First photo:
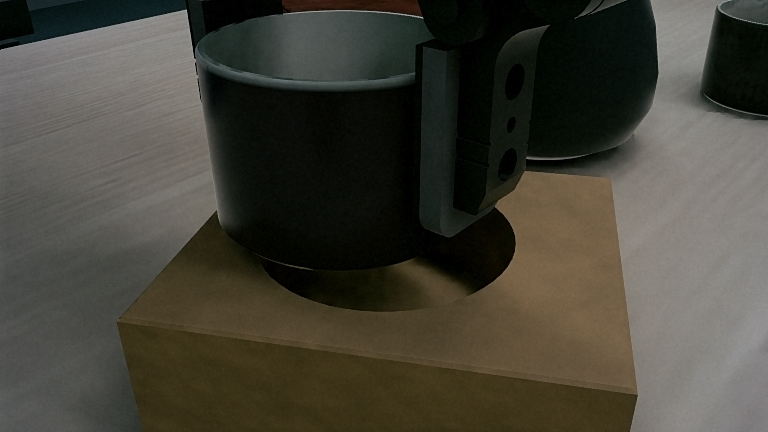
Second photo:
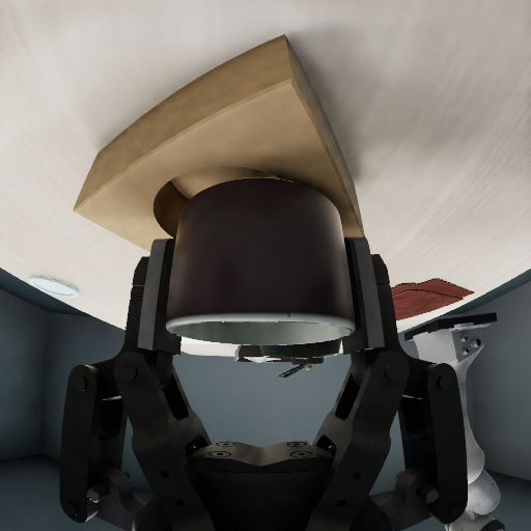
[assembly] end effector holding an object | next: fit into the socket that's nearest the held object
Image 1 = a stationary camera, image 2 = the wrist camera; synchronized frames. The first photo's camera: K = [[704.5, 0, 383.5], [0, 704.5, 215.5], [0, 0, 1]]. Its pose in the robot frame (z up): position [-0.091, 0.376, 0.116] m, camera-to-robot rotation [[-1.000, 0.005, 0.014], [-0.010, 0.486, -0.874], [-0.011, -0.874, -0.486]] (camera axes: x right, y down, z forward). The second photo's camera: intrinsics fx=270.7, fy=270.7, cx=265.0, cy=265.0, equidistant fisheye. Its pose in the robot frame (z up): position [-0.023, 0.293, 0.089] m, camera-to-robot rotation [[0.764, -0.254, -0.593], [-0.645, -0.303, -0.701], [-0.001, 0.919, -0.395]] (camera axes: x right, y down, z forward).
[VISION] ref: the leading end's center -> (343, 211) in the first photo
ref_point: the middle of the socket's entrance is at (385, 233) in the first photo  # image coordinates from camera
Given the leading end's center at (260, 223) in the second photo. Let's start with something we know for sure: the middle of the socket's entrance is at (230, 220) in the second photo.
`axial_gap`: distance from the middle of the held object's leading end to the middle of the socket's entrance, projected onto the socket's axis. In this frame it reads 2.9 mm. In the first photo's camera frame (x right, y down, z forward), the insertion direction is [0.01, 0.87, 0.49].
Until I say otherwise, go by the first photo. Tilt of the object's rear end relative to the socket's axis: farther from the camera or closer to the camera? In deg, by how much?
Farther, 1°
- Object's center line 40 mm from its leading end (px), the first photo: (339, 42)
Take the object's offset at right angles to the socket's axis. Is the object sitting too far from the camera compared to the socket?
Yes
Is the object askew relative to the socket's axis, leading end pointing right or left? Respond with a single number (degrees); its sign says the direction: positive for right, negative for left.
-1
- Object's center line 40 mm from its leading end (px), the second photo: (259, 335)
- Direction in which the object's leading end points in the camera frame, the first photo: [-0.01, 0.88, 0.47]
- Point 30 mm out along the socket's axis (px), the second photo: (225, 297)
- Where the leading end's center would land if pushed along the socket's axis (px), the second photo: (260, 217)
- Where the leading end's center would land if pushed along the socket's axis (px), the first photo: (343, 222)
